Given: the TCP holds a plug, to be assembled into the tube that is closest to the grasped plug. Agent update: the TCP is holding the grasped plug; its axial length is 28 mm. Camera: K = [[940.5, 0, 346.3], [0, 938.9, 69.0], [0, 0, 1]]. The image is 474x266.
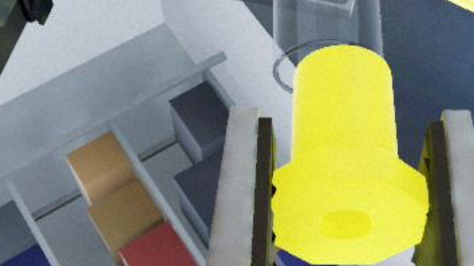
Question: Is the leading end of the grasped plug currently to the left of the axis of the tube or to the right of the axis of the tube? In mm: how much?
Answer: right, 2.3 mm

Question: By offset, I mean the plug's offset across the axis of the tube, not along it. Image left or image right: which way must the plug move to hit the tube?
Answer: Image left

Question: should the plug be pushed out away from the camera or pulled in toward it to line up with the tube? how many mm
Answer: pushed out away from the camera, 3.1 mm

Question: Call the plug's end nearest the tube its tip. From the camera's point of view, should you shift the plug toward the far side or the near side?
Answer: The far side

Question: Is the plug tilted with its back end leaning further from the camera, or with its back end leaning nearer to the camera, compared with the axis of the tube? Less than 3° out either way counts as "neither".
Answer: nearer

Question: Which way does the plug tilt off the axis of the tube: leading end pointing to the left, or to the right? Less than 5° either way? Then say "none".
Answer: none
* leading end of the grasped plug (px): (342, 76)
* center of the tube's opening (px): (328, 73)
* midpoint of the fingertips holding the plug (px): (346, 161)
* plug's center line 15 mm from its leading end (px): (344, 150)
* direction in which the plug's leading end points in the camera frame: [-0.02, -0.75, 0.66]
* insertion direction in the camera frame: [-0.04, -0.85, 0.53]
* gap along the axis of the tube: 2.7 mm
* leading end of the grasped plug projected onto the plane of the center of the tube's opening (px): (342, 63)
